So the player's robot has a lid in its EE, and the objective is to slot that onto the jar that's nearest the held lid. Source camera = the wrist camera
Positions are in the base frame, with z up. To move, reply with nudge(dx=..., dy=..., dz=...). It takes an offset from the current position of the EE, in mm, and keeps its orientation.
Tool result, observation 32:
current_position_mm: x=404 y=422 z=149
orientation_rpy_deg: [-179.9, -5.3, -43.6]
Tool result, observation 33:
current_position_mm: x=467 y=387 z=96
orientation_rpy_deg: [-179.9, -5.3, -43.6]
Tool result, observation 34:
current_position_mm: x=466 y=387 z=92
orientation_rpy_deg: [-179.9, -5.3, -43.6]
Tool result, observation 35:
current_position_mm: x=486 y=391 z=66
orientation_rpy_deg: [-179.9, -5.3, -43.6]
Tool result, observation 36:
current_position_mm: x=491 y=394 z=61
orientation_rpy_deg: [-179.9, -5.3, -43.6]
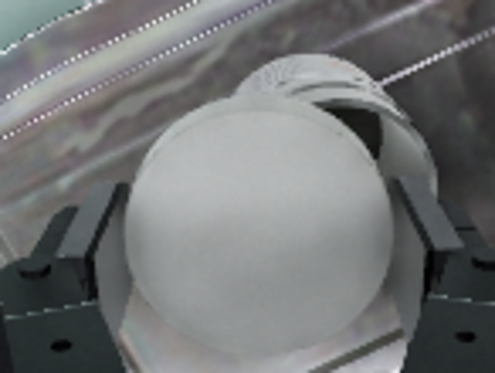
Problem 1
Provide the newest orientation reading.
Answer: [-179.9, -5.3, -43.6]

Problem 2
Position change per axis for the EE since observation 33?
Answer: x=24 y=7 z=-35
